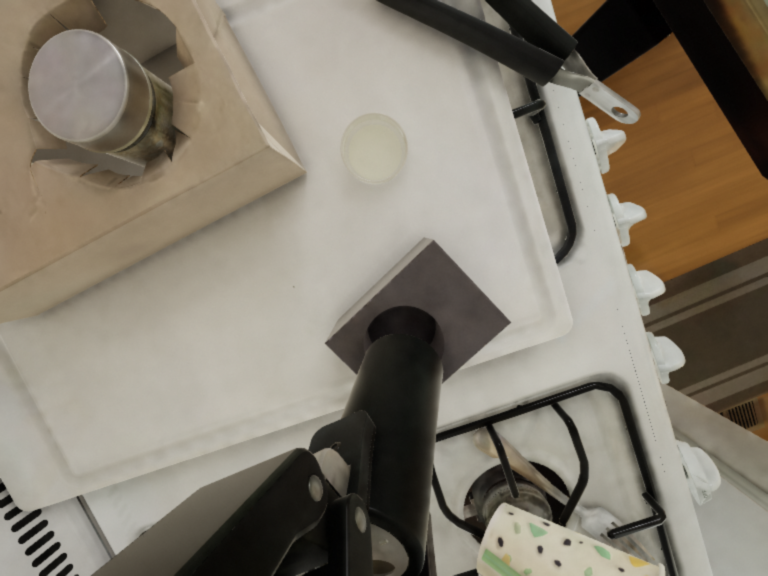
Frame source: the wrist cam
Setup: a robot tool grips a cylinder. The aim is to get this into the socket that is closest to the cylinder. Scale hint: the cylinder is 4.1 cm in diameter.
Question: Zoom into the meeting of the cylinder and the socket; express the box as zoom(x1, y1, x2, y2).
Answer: zoom(260, 220, 580, 540)
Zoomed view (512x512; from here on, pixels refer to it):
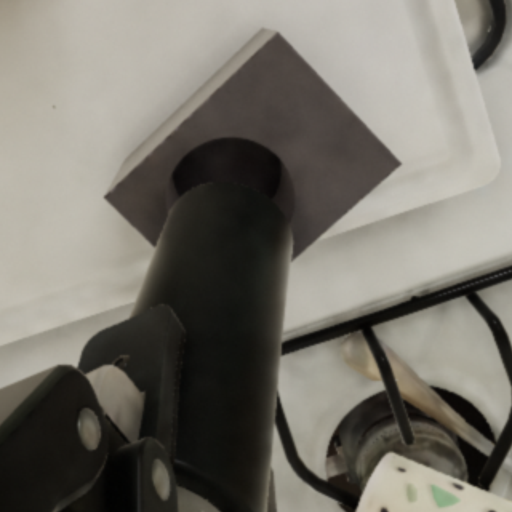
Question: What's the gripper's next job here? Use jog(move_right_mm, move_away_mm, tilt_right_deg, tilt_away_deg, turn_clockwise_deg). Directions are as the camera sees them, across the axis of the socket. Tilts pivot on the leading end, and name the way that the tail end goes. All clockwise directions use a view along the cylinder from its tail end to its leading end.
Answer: jog(2.0, -7.0, 12, -14, 0)
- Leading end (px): (228, 236)
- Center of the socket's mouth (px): (230, 200)
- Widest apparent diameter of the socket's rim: 129 px
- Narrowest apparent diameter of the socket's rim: 123 px
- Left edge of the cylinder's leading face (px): (166, 235)
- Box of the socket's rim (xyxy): [166, 137, 294, 261]
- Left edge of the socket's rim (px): (166, 207)
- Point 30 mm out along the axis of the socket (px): (234, 231)
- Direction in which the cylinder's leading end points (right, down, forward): [0.19, -0.40, 0.90]
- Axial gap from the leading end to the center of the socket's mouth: 15 mm
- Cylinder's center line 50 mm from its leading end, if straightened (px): (236, 312)
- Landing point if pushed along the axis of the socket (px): (226, 220)
